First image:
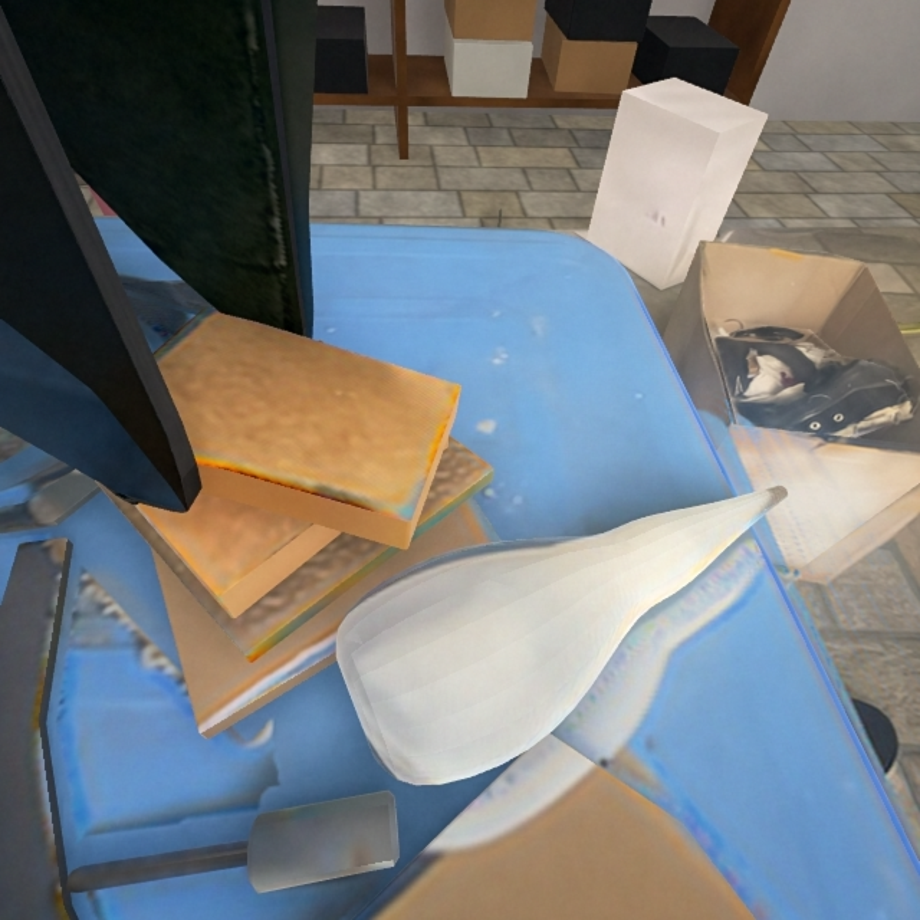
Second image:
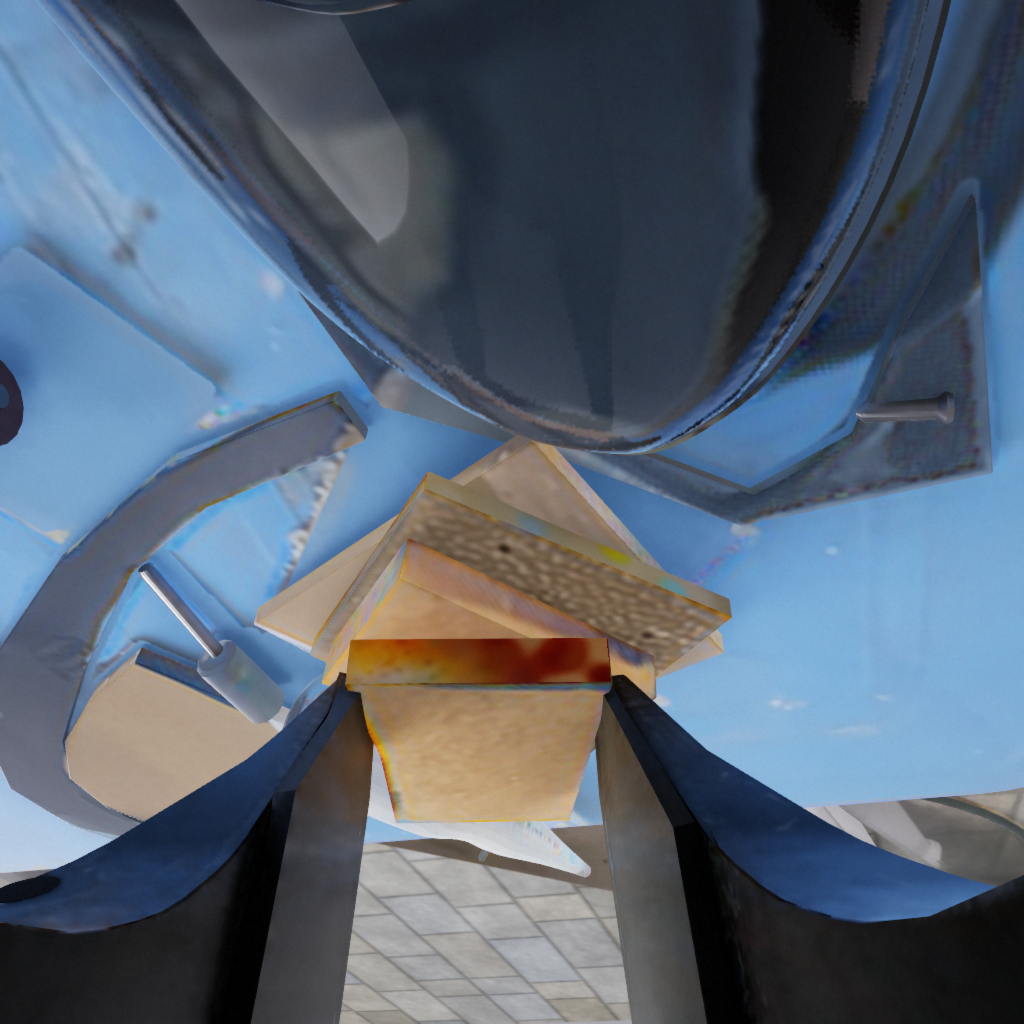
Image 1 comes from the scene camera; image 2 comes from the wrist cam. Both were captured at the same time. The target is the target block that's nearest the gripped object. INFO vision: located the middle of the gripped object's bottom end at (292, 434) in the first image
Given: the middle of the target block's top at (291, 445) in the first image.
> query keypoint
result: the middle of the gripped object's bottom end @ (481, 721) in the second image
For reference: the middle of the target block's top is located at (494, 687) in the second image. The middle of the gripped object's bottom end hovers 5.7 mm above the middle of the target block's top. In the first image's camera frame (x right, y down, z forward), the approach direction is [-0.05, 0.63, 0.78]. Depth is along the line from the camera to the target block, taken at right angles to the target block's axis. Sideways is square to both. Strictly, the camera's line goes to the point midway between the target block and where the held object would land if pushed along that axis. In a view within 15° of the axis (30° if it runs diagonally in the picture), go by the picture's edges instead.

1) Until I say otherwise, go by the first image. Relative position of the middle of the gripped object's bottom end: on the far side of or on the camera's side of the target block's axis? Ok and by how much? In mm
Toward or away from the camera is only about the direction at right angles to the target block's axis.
3 mm to the camera's side
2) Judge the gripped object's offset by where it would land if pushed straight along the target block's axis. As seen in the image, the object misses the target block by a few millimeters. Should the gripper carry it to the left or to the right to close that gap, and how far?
To the left, 1 mm
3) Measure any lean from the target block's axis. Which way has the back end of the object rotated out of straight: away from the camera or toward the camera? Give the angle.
Away from the camera, 2°
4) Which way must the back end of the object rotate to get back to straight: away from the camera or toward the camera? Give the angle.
Toward the camera, 2°
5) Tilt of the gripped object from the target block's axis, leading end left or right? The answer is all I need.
Left
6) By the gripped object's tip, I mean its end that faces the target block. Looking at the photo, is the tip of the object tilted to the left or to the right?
To the left.
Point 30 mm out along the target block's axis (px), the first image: (254, 316)
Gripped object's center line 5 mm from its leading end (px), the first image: (290, 414)
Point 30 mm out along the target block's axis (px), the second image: (478, 850)
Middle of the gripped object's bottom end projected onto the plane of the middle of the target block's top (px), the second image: (484, 693)
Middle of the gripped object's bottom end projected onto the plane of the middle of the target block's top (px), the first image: (298, 454)
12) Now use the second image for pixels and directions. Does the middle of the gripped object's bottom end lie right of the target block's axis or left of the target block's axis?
Left
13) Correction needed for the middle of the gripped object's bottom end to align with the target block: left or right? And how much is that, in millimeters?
2 mm right
